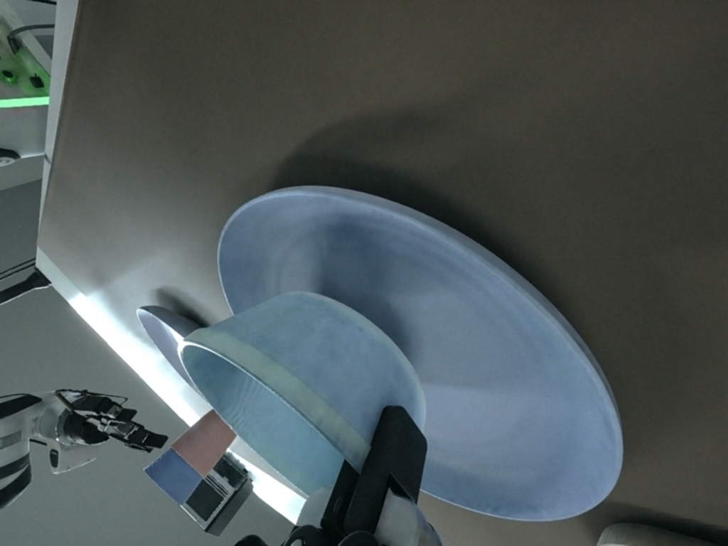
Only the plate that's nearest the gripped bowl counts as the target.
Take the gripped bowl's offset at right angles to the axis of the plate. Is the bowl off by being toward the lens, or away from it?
Toward the lens, 10.6 mm.
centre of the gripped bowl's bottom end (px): (344, 359)
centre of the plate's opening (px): (364, 381)
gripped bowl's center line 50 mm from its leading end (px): (279, 445)
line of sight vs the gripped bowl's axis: 64°
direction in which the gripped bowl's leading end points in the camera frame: [0.52, -0.55, 0.65]
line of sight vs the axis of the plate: 64°
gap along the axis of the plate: 2.7 mm
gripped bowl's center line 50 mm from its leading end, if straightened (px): (279, 445)
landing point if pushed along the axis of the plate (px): (347, 356)
